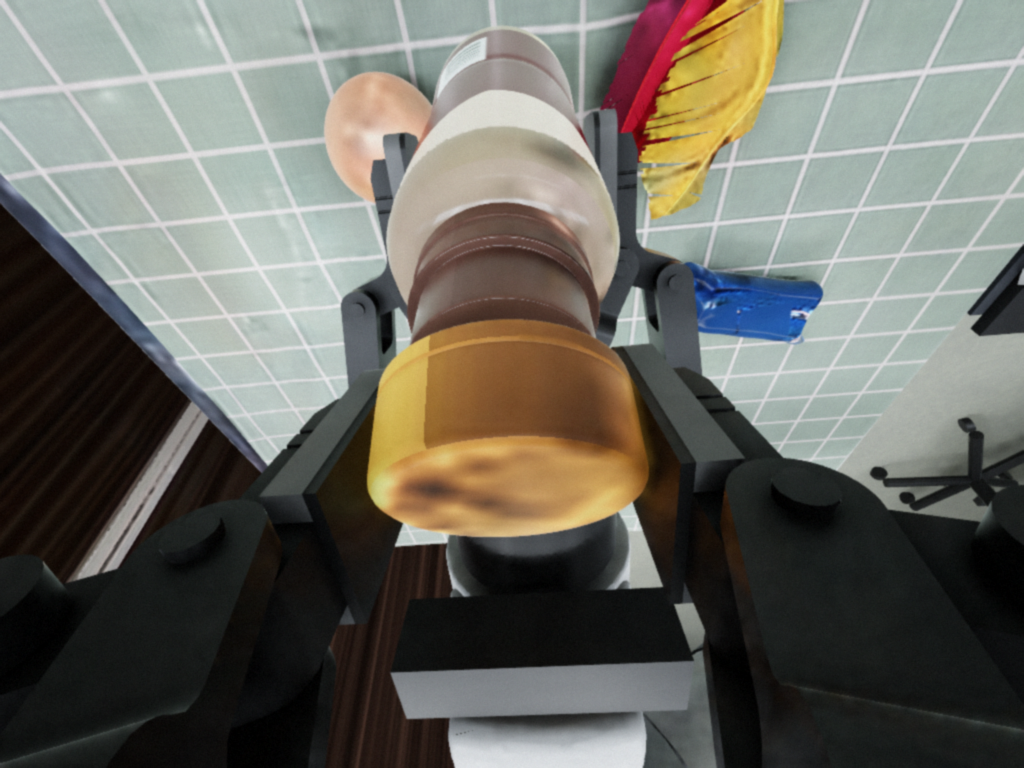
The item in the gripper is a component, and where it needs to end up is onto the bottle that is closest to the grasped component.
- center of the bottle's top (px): (503, 377)
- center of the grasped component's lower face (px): (505, 402)
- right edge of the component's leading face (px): (626, 398)
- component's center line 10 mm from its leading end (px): (507, 459)
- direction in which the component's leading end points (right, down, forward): [-0.05, -0.82, 0.56]
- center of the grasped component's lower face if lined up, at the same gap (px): (504, 411)
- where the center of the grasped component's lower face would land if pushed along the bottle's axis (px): (504, 368)
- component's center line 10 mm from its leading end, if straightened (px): (506, 454)

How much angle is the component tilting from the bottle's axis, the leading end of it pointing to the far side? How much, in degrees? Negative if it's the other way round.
-9

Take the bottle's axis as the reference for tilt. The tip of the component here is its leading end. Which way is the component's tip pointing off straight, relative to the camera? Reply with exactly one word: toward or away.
toward

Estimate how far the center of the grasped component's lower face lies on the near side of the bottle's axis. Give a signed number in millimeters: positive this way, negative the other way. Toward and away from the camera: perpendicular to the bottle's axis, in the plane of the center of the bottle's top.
+2

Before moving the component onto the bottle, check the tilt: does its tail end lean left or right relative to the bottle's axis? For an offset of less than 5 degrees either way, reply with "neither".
neither
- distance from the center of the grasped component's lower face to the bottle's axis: 2 mm
